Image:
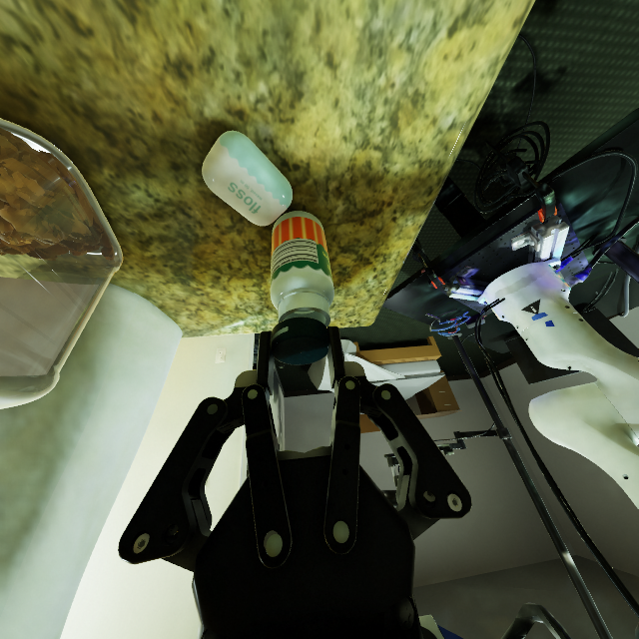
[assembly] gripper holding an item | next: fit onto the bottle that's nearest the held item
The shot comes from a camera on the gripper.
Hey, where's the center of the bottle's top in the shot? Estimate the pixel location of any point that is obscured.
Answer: (304, 322)
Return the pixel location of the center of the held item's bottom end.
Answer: (300, 334)
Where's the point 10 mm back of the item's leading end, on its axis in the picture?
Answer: (300, 346)
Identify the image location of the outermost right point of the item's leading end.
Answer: (328, 332)
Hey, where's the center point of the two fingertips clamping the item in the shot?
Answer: (300, 334)
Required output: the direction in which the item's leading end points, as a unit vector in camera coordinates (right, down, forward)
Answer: [-0.09, -0.78, 0.62]
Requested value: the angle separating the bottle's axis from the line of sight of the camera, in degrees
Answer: 58
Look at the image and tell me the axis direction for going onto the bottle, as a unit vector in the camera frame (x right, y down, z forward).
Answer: [-0.11, -0.84, 0.54]
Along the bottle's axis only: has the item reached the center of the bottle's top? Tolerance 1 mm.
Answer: no
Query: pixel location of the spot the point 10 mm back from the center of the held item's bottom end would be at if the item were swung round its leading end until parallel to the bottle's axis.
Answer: (300, 347)
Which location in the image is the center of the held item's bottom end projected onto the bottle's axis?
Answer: (305, 332)
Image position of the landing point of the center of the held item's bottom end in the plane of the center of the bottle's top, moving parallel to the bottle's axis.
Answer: (299, 324)
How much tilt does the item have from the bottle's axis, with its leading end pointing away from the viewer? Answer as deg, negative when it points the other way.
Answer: +6
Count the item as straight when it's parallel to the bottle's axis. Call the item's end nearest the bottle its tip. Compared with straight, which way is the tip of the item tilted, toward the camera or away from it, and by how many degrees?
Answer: Away from the camera, 6°
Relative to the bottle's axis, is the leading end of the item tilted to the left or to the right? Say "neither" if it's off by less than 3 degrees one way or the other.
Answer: neither
